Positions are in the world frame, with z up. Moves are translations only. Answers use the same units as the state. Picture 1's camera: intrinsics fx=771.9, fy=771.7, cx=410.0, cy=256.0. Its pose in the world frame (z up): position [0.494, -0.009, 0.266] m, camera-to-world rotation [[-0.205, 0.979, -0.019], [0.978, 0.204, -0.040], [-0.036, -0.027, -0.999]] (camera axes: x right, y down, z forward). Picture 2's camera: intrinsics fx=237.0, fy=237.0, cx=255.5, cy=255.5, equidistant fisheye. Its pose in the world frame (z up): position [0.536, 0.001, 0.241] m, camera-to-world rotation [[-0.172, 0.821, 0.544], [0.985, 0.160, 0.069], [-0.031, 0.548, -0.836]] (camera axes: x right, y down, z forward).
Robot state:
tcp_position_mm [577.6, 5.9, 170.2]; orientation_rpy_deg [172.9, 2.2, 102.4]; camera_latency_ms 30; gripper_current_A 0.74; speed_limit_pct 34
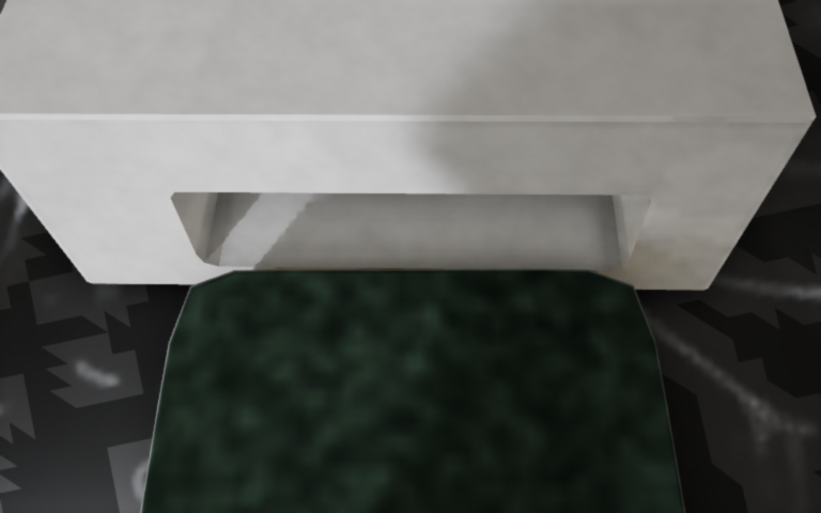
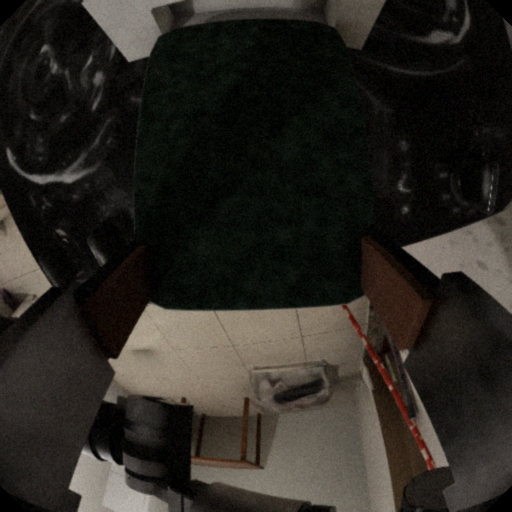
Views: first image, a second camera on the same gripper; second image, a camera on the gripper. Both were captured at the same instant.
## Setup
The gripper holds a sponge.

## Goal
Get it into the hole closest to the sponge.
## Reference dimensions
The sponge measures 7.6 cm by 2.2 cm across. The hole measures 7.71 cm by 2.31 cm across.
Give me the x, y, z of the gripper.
[577.6, 5.9, 170.2]

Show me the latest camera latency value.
30 ms

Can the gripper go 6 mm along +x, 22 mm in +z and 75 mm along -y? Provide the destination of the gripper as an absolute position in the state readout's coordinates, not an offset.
[583.6, -69.1, 192.2]

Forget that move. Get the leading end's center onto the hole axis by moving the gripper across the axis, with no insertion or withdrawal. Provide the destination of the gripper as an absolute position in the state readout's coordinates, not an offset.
[574.0, 4.8, 176.8]
